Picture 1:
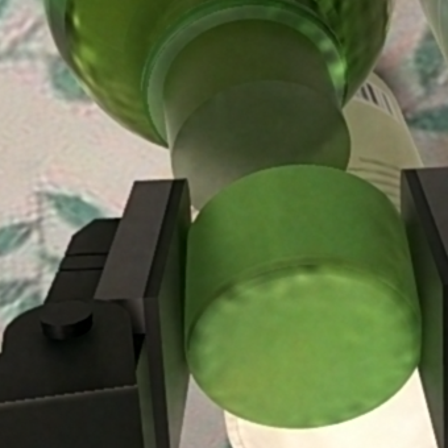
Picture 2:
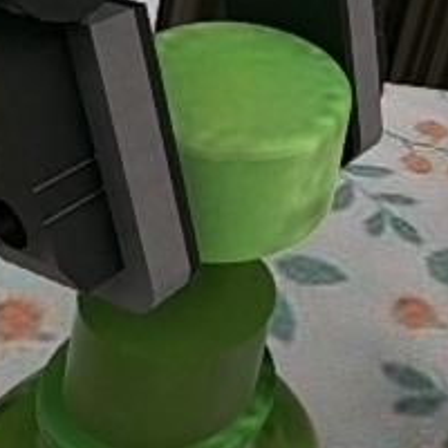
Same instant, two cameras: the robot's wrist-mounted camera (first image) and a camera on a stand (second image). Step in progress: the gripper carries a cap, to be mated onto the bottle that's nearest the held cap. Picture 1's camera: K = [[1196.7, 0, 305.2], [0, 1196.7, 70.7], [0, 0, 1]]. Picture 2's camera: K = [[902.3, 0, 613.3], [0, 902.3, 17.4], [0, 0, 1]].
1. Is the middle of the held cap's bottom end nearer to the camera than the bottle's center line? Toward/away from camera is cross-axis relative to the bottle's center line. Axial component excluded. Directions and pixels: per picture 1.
no
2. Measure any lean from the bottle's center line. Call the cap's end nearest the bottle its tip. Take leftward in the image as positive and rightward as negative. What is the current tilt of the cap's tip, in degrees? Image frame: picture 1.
-6°
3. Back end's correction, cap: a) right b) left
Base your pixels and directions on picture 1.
a
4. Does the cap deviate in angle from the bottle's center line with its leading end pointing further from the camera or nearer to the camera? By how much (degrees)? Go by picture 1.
0°
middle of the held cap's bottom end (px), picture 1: (296, 251)
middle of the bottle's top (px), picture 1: (262, 156)
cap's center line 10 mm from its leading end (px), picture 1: (301, 306)
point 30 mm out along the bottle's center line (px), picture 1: (294, 301)
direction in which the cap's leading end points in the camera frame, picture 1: [-0.07, -0.55, 0.83]
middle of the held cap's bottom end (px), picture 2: (223, 184)
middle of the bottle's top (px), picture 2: (181, 290)
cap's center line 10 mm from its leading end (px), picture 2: (231, 127)
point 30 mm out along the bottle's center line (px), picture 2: (216, 117)
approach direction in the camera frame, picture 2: [-0.33, 0.87, 0.37]
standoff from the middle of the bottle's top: 19.1 mm
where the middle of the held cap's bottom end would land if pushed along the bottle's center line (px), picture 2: (201, 289)
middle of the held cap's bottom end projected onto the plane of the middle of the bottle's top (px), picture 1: (275, 164)
